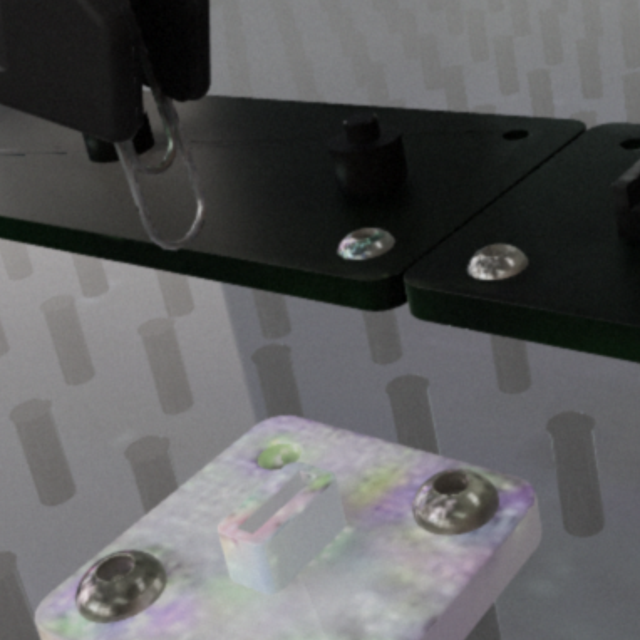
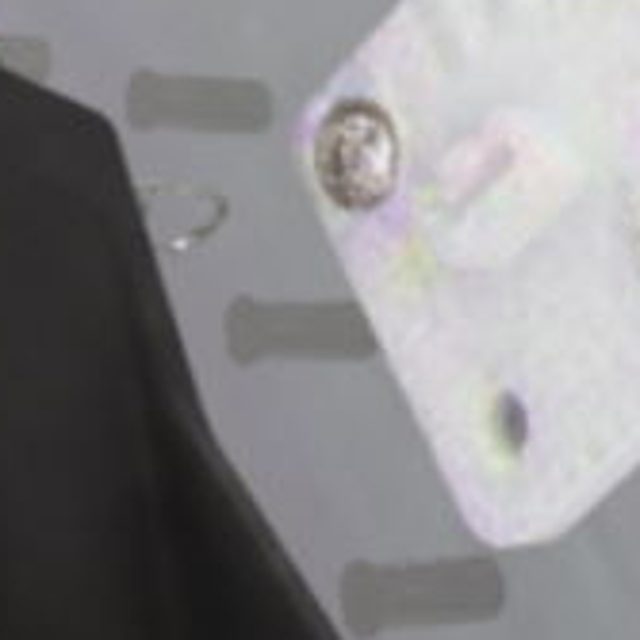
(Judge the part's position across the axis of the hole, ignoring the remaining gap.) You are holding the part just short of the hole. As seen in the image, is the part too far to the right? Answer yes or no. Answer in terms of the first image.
No
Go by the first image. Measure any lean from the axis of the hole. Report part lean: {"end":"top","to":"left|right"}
{"end":"top","to":"left"}
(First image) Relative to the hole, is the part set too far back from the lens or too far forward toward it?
Too far back from the lens, 3.1 mm.
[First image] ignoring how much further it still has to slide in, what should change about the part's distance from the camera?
make it closer
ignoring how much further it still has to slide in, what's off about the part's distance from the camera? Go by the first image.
it's too far
